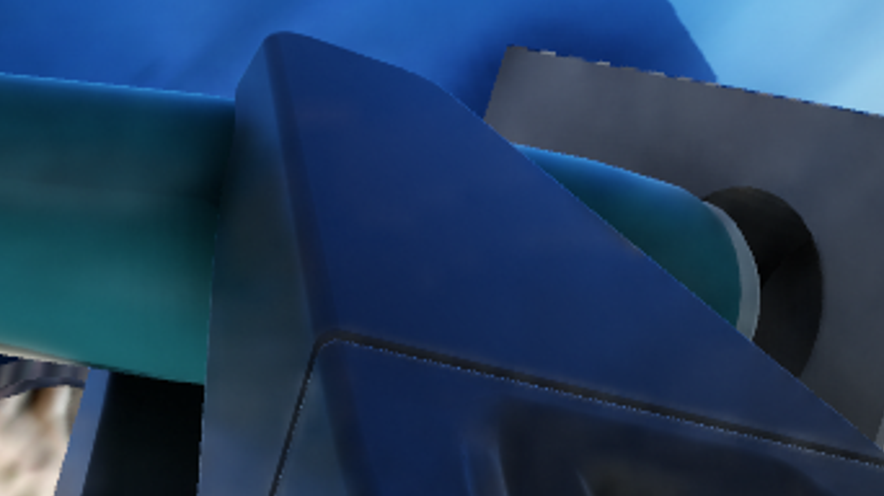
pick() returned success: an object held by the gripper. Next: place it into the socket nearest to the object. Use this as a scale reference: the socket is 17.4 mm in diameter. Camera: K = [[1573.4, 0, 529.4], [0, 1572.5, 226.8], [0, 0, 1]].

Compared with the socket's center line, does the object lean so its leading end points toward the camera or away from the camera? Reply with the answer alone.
toward
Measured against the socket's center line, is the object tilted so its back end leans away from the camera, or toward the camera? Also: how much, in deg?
2 degrees away
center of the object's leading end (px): (704, 304)
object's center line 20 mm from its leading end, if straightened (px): (476, 235)
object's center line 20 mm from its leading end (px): (459, 272)
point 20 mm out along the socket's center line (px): (497, 244)
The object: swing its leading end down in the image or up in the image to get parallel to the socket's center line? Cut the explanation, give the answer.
down
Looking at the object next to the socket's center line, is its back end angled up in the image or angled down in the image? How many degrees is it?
7 degrees down
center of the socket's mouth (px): (720, 311)
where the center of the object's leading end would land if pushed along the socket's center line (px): (722, 309)
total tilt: 7 degrees
